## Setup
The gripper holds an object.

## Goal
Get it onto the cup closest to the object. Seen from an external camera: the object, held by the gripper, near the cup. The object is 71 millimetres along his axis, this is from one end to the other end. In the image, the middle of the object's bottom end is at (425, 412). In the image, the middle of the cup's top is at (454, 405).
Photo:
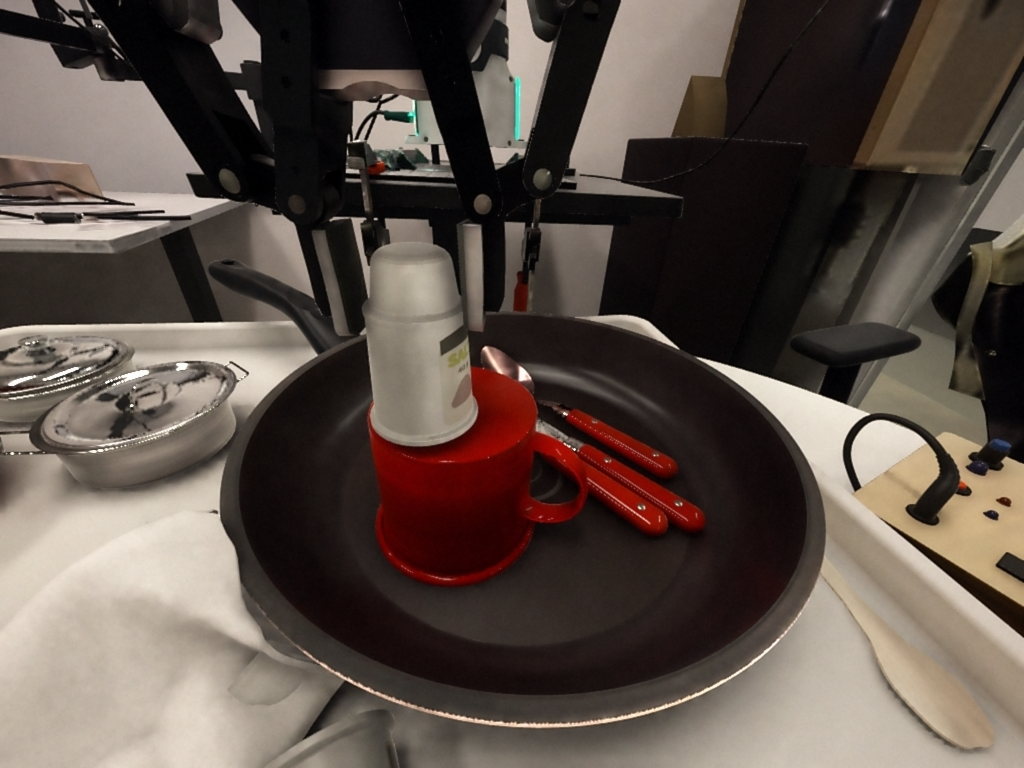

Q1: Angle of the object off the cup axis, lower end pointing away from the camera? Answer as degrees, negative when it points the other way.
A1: 1

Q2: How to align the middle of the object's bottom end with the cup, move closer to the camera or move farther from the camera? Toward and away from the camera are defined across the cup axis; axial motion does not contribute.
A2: farther

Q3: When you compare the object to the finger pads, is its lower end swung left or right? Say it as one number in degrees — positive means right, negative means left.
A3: -3

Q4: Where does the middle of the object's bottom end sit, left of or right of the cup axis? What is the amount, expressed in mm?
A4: left, 13.6 mm

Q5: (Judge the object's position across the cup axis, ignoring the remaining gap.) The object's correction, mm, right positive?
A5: 13.6 mm

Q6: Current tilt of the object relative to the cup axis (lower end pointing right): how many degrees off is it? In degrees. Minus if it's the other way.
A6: 0
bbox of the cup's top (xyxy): [367, 365, 537, 463]
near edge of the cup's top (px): (461, 462)
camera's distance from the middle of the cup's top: 19.1 cm
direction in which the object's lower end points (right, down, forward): [-0.04, 0.85, 0.53]
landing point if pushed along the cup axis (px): (426, 422)
